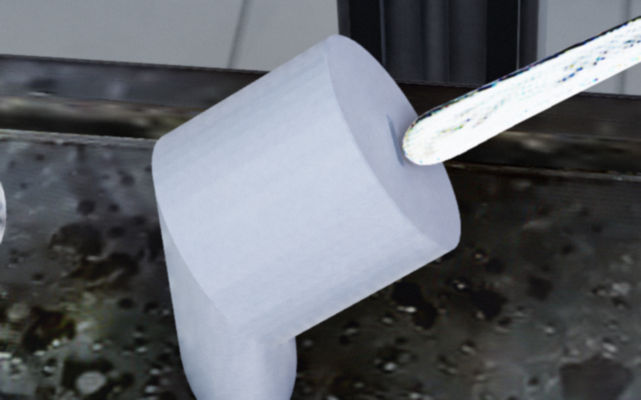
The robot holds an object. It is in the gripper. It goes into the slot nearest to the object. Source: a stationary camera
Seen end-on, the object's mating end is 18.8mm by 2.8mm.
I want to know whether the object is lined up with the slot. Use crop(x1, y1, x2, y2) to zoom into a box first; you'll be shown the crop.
crop(311, 0, 641, 330)
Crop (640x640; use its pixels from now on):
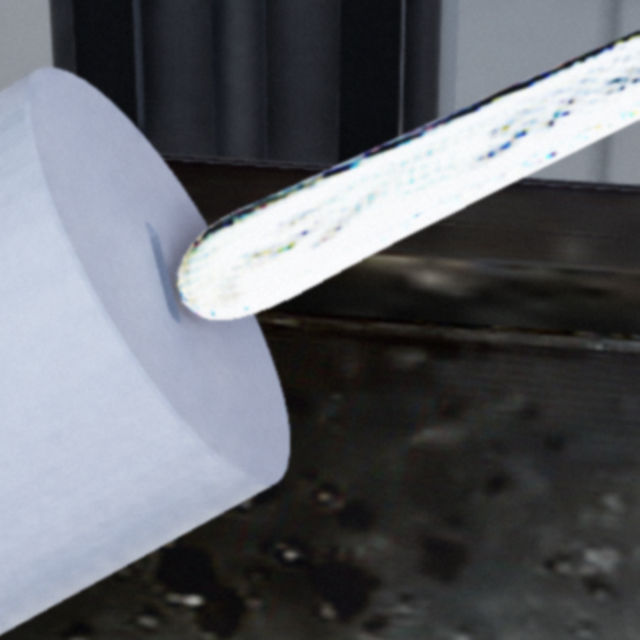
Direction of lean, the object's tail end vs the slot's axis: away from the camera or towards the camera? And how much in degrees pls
2° away
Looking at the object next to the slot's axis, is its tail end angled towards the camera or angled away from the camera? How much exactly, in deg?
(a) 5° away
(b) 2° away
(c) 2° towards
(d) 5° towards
b
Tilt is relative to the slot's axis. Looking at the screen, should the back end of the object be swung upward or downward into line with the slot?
upward
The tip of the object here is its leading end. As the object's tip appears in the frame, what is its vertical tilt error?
Tip tilted up
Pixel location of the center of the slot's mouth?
(163, 272)
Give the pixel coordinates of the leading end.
(179, 293)
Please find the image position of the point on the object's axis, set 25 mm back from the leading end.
(333, 221)
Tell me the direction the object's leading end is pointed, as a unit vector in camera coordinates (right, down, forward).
[-0.87, 0.41, 0.28]
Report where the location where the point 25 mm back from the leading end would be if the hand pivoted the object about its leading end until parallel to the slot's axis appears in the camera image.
(325, 209)
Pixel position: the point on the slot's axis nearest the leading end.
(170, 268)
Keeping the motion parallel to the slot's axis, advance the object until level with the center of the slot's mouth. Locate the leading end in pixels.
(172, 296)
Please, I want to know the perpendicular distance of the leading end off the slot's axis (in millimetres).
4.3
